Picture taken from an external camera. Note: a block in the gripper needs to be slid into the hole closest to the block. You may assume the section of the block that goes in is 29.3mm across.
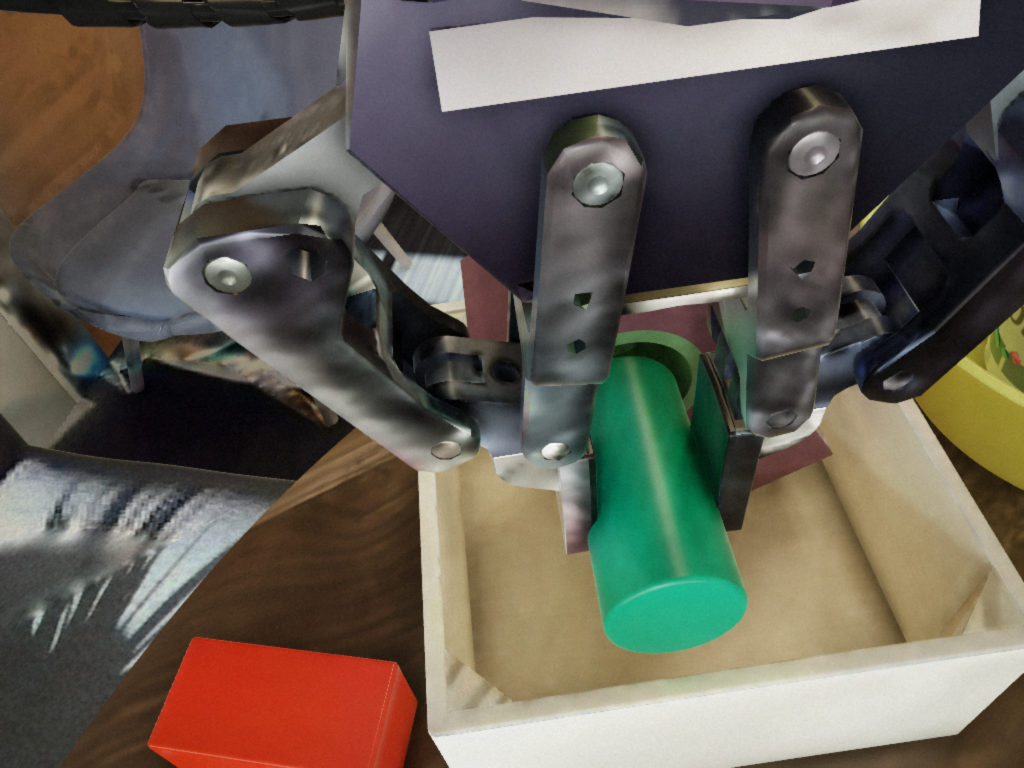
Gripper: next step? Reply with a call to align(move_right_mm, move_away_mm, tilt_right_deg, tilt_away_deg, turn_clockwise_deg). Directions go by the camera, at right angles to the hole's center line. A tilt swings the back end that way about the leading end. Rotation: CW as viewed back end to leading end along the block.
align(1.9, 0.1, -1, 4, 0)
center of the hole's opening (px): [625, 389]
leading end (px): [619, 396]
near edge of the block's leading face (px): [608, 356]
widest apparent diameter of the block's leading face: 115 px
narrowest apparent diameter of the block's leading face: 78 px
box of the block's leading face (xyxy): [562, 353, 676, 435]
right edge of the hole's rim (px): [692, 371]
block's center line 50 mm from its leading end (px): [669, 570]
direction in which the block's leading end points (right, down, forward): [-0.10, -0.70, 0.71]
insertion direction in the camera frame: [-0.11, -0.74, 0.66]
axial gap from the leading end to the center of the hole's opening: 1.6 mm
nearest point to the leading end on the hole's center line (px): [626, 394]
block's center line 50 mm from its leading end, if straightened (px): [668, 578]
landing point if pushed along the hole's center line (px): [618, 391]
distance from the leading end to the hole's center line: 1.9 mm
